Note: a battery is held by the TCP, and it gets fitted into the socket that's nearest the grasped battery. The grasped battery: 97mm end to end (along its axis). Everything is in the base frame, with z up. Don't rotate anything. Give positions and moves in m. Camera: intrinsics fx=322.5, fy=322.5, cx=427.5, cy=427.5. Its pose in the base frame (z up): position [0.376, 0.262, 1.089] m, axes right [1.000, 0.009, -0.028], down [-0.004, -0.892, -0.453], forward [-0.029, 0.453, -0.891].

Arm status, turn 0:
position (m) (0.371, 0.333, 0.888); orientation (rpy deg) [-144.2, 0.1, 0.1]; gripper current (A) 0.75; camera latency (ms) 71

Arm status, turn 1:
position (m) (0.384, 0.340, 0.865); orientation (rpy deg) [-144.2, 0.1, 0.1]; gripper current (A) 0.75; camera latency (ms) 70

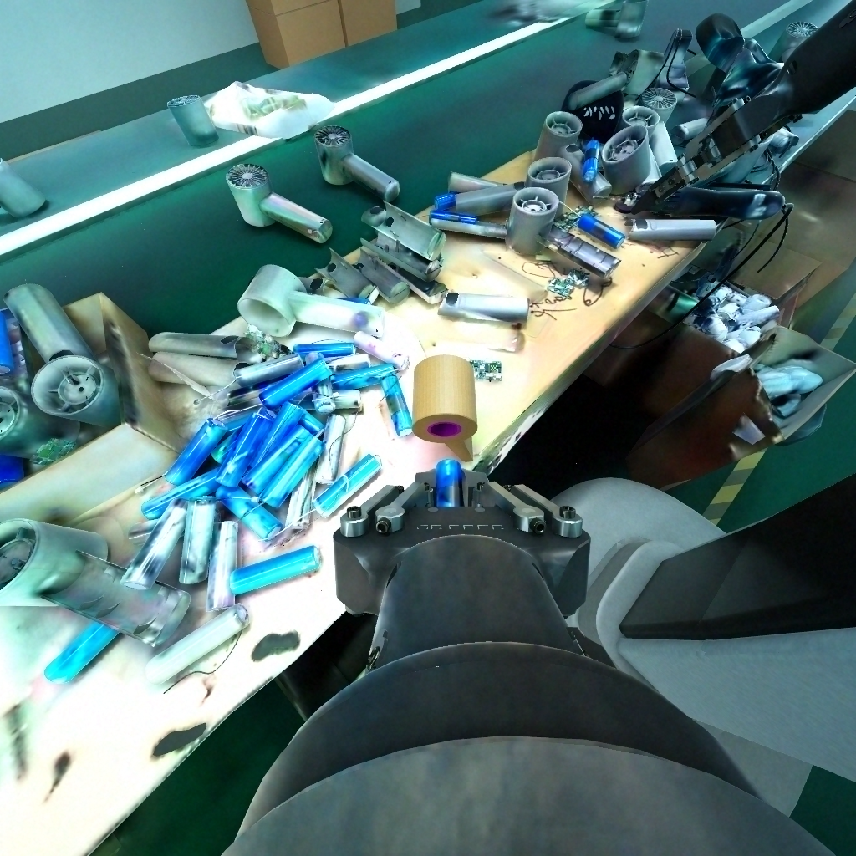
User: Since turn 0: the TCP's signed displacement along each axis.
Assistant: (0.013, 0.007, -0.023)
